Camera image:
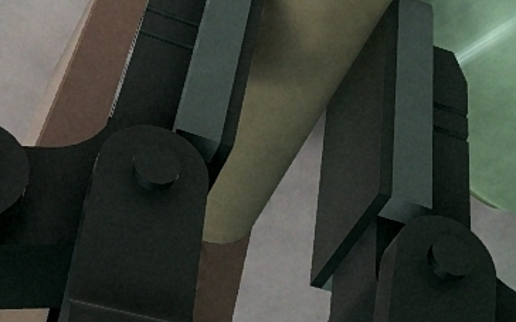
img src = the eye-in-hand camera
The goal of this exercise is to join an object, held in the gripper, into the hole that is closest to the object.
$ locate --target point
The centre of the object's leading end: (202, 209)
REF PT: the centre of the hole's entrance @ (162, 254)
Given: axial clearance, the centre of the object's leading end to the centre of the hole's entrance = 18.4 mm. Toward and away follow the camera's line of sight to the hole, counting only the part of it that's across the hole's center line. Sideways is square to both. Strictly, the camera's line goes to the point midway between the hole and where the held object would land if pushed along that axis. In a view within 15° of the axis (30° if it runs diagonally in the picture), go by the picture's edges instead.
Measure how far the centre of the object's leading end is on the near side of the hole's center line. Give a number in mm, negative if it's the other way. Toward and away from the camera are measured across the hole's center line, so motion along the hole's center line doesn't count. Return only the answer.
0
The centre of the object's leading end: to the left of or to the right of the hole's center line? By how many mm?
right, 1 mm
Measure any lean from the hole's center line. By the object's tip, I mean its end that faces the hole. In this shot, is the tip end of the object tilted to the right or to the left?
It's tilted to the right.
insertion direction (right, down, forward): [-0.43, 0.55, 0.71]
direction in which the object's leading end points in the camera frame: [-0.32, 0.60, 0.73]
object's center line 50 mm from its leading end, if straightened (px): (340, 42)
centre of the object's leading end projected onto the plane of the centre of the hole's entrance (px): (164, 256)
